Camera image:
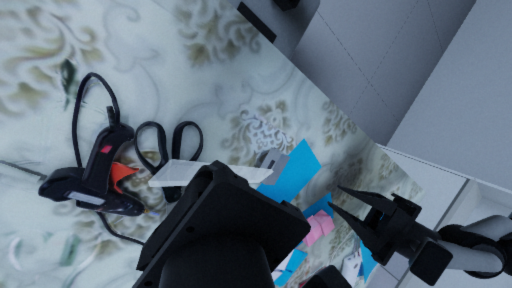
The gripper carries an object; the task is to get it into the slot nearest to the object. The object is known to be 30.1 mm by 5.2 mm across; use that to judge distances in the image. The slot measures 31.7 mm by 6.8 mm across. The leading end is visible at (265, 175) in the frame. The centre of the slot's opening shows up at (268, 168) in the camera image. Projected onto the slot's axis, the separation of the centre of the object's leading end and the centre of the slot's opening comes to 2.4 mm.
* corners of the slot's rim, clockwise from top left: (272, 159), (275, 161), (265, 178), (262, 176)
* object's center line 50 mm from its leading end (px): (250, 175)
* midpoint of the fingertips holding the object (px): (212, 175)
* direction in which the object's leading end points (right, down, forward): [0.46, 0.15, 0.87]
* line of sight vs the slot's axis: 27.4 deg
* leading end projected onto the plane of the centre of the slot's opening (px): (266, 176)
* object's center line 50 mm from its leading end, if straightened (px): (248, 173)
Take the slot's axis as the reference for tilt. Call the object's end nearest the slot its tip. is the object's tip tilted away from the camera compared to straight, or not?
yes
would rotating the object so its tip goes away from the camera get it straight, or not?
no
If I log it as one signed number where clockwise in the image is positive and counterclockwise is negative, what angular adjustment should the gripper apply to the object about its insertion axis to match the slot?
-23.3°
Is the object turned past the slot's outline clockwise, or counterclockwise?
clockwise
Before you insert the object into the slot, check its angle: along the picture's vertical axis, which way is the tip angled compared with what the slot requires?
Up
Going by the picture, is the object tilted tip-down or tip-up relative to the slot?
tip-up
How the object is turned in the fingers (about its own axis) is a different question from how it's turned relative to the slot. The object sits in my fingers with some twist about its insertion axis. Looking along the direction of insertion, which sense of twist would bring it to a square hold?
Counterclockwise
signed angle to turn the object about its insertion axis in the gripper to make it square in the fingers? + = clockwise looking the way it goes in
-13.3°
